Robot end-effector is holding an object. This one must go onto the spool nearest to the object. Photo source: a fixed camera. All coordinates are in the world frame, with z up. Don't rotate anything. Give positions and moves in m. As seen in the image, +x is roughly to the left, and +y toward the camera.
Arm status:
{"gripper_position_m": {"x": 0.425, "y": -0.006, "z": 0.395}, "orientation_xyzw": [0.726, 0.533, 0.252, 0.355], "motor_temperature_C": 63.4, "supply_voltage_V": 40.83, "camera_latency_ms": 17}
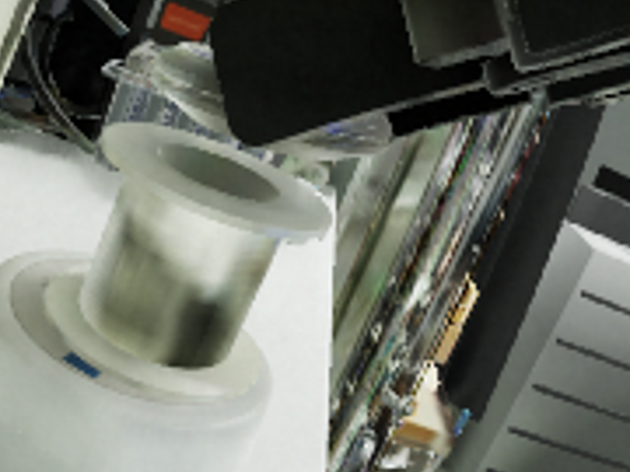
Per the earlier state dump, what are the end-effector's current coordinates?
{"x": 0.425, "y": -0.006, "z": 0.395}
